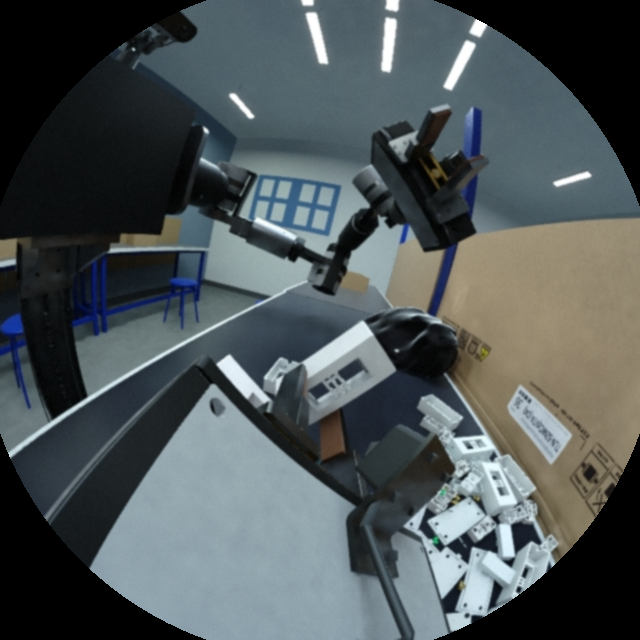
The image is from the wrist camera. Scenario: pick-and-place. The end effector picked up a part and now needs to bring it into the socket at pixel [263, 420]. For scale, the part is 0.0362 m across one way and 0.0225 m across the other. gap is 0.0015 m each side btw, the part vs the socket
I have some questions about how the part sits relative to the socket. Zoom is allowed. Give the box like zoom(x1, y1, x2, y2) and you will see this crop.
zoom(180, 270, 440, 530)
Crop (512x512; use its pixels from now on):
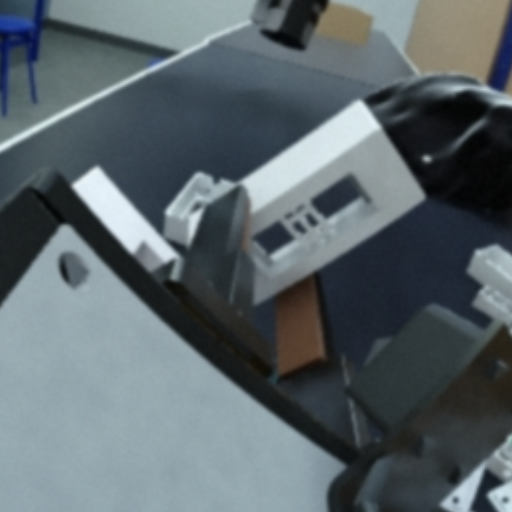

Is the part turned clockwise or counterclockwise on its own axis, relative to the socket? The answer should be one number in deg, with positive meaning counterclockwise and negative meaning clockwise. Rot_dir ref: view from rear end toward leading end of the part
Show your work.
Across its leading end, its midline runs from (185, 234) to (246, 292)
Matched to the socket, that would run from (186, 229) to (246, 298)
So it's rolled about 13° counterclockwise
So: 13

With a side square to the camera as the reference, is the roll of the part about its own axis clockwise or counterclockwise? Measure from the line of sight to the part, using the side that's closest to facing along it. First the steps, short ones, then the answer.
Across its leading end, its midline runs from (185, 234) to (246, 292)
Square to the camera, that would run from (192, 224) to (243, 305)
So it's rolled about 32° counterclockwise
So: counterclockwise

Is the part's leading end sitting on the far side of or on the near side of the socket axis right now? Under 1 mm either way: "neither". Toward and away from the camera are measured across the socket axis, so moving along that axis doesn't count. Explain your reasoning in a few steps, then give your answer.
Leading end at (217, 265), socket at (164, 295)
Gap along the axis ≈ 17.8 mm
Pushed straight in, it lands at (187, 282)
Its miss has a component of 26.5 px to the far side
Scale that way ≈ 1.8 px/mm
Offset = 26.5 / 1.8 = 14.7 mm
So: far side

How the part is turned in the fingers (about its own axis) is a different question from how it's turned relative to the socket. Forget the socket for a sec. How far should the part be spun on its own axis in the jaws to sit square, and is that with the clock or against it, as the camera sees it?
6 degrees with the clock

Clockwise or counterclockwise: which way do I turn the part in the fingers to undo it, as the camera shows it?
clockwise

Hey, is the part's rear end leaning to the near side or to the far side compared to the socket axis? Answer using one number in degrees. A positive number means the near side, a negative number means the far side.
-15

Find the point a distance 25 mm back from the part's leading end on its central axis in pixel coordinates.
(271, 231)

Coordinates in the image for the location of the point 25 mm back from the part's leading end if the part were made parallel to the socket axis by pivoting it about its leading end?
(265, 236)
